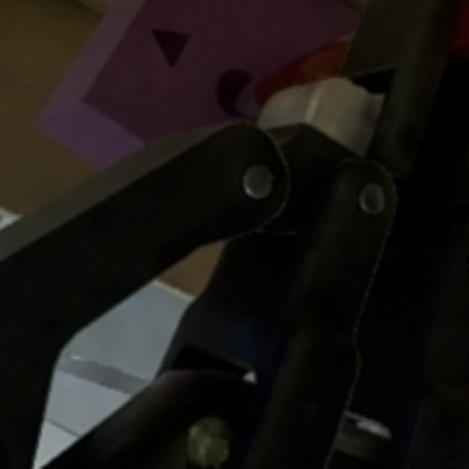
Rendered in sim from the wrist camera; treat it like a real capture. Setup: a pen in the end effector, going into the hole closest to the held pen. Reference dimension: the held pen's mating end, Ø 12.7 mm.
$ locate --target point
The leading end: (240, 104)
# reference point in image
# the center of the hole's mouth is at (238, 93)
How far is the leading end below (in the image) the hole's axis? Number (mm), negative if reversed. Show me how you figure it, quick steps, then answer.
Leading end at (240, 104), hole at (238, 93)
Gap along the axis ≈ 2.6 mm
Pushed straight in, it lands at (235, 106)
Its miss has a component of 10.9 px toward the bottom of the picture
Scale that way ≈ 3.78 px/mm
Offset = 10.9 / 3.78 = 2.9 mm
So: 2.9
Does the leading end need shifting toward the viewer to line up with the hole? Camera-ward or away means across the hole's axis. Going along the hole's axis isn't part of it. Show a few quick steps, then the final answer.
Leading end at (240, 104), hole at (238, 93)
Gap along the axis ≈ 2.6 mm
Pushed straight in, it lands at (235, 106)
Its miss has a component of 7.5 px toward the viewer
Scale that way ≈ 3.24 px/mm
Offset = 7.5 / 3.24 = 2.3 mm
So: no
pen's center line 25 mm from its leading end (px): (293, 86)
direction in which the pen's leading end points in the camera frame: [-0.57, 0.21, 0.80]
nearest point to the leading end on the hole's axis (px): (243, 91)
